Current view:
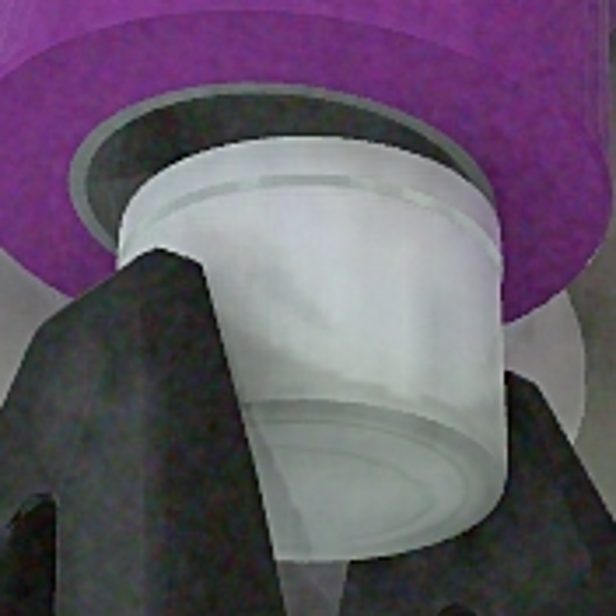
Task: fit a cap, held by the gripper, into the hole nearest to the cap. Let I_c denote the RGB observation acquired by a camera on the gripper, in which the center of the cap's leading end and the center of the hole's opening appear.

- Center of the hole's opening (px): x=282, y=206
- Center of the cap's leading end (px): x=311, y=241
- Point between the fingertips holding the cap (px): x=294, y=348
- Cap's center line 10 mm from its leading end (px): x=307, y=374
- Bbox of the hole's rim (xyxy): [85, 93, 479, 303]
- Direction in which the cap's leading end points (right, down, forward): [0.00, -0.77, 0.64]
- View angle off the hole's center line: 59°
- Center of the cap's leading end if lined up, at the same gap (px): x=280, y=224
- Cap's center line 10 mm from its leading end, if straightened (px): x=298, y=374
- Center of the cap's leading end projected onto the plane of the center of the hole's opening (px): x=312, y=224
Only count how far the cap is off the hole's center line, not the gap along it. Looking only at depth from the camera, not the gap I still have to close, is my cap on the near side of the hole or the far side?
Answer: It's on the far side.
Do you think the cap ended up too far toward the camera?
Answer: No
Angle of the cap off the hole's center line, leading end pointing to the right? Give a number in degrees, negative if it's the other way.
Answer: -3
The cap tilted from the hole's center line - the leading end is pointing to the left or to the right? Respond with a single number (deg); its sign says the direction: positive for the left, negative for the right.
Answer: 3
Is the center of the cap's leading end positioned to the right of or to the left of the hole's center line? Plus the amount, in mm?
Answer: 2.2 mm right
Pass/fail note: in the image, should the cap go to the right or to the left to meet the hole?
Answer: To the left
